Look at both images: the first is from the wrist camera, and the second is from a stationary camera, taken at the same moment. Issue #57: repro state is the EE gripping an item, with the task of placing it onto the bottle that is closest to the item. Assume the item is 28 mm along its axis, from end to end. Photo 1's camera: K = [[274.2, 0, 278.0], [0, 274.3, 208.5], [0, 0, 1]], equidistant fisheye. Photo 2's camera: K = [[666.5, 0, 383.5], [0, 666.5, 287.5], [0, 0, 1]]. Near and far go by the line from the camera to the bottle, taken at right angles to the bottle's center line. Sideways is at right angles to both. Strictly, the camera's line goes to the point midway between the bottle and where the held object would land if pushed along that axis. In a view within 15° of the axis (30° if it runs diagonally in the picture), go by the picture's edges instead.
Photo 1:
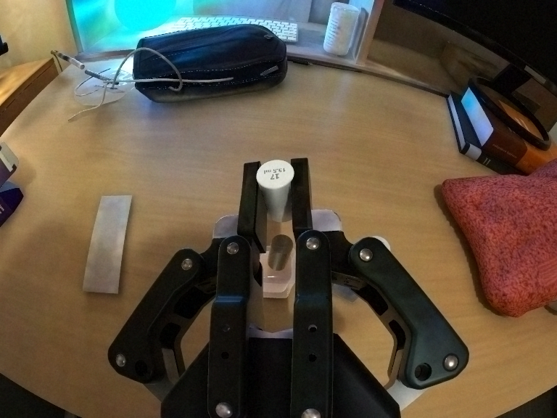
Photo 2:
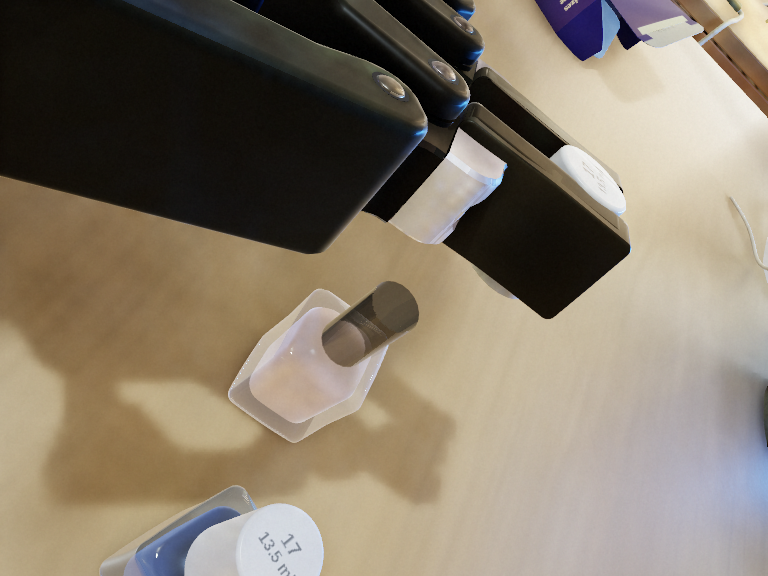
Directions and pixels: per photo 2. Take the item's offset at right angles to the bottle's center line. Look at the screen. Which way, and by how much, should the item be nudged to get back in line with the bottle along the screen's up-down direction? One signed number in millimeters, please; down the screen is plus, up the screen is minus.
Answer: -5 mm

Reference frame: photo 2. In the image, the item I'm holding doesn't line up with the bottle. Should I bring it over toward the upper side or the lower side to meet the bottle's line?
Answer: upper

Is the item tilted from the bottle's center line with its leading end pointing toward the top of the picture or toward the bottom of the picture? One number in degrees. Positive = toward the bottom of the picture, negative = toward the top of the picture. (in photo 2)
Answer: +8

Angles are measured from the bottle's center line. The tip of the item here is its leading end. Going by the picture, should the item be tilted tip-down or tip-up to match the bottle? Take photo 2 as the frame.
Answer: tip-up

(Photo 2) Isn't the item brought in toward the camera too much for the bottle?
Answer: No

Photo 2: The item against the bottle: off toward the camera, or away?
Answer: away

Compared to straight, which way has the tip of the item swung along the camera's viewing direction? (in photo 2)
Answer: Toward the camera

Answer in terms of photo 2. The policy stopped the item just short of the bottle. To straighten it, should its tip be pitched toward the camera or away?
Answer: Its tip should be pitched away from the camera.
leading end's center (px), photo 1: [283, 208]
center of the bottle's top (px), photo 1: [282, 244]
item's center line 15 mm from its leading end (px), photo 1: [278, 190]
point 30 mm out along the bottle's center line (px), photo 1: [289, 215]
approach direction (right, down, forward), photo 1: [-0.11, 0.57, 0.81]
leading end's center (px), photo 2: [495, 266]
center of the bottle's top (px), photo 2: [396, 306]
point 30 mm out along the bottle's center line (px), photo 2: [478, 248]
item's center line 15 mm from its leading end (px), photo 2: [547, 219]
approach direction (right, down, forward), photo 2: [-0.53, 0.40, 0.74]
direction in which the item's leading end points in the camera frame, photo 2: [-0.58, 0.58, 0.57]
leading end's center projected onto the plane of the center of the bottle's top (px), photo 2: [421, 314]
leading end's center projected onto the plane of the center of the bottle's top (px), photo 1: [277, 234]

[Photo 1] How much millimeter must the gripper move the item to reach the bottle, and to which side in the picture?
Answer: 4 mm to the right

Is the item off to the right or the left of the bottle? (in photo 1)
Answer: It's off to the left.
